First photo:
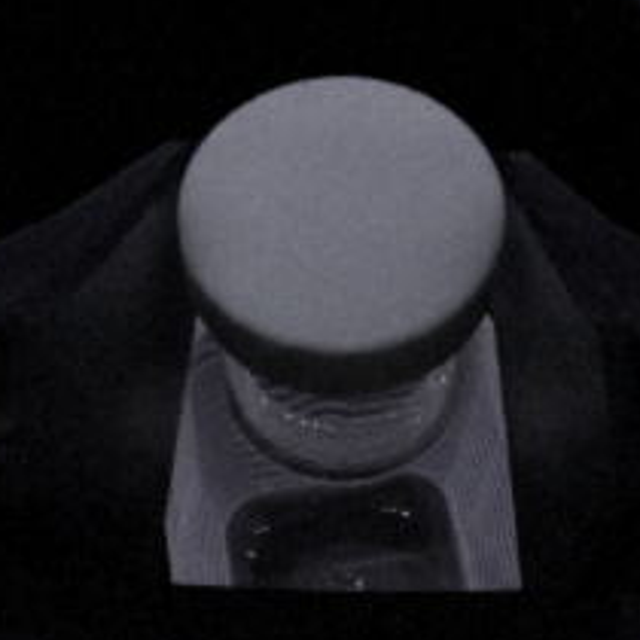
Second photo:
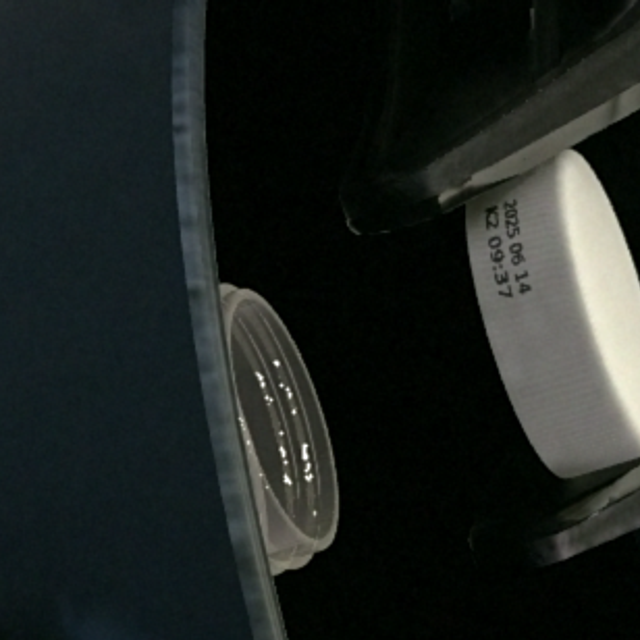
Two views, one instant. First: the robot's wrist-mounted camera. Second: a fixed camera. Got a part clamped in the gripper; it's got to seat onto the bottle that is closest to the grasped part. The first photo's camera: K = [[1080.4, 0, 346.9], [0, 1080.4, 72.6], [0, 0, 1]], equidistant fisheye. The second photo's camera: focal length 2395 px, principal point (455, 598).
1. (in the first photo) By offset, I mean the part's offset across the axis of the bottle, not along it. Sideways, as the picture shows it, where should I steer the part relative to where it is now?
Further left
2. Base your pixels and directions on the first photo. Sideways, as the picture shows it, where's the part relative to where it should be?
Too far right
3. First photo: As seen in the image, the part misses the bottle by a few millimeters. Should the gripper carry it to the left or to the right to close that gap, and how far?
To the left, 1 mm
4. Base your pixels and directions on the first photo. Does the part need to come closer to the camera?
No.
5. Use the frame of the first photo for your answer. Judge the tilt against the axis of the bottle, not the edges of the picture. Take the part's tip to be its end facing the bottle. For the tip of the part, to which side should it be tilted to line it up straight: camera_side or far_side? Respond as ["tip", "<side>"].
["tip", "far_side"]
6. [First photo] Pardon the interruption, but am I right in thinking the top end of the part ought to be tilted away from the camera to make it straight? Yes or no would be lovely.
No
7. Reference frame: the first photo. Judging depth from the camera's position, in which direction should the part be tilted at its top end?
Toward the camera's position
